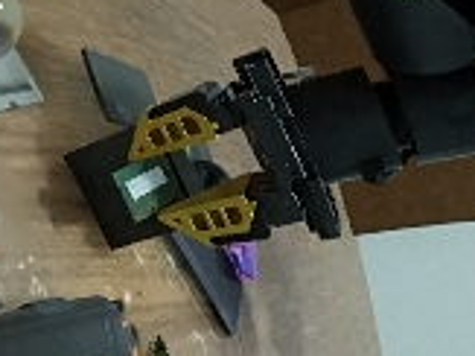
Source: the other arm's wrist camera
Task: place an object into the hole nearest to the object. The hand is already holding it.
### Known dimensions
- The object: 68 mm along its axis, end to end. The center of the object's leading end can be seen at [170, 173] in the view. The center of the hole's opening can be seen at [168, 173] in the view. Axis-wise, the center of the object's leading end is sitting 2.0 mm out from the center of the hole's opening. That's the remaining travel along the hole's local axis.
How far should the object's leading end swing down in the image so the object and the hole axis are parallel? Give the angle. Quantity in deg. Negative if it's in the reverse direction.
2
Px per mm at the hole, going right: 1.6
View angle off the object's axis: 26 degrees
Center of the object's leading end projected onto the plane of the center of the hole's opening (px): [171, 173]
